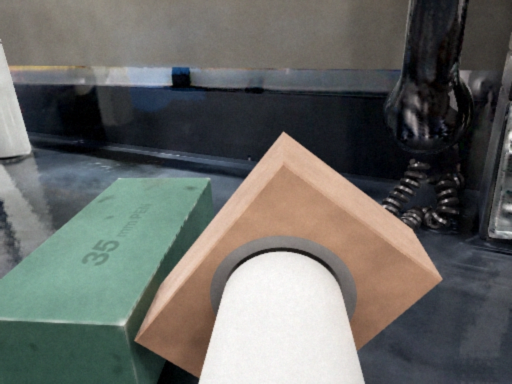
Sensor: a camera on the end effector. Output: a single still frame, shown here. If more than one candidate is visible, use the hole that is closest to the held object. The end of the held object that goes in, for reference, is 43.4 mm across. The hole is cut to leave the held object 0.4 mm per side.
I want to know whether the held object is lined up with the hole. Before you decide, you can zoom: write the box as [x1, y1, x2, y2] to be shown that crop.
[180, 134, 430, 384]
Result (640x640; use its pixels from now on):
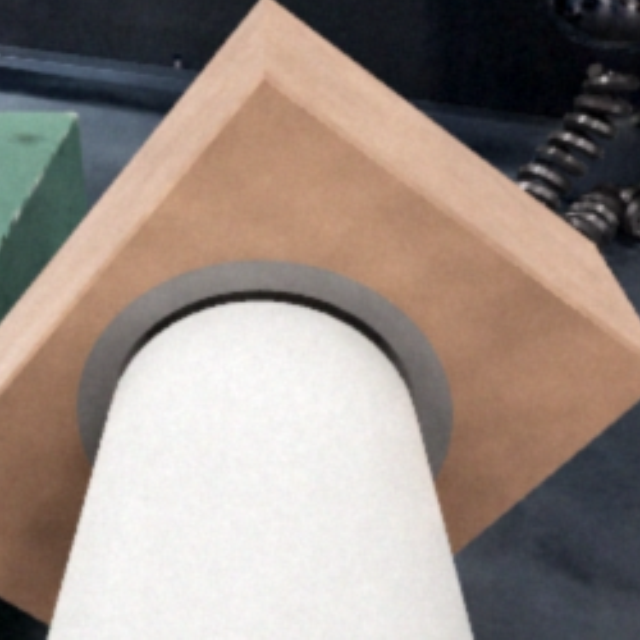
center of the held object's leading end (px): (261, 437)
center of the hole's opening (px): (262, 423)
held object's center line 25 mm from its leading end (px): (260, 559)
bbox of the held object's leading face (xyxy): [108, 298, 416, 564]
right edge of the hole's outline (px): (418, 427)
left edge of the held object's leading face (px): (108, 433)
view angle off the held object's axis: 33.5°
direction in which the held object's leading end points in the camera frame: [0.07, -0.30, 0.95]
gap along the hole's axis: 2.5 mm
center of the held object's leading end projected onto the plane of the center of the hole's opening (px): (261, 426)

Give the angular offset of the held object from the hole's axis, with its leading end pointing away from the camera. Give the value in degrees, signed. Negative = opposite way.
6.1

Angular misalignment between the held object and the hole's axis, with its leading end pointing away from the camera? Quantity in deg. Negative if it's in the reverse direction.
6.1
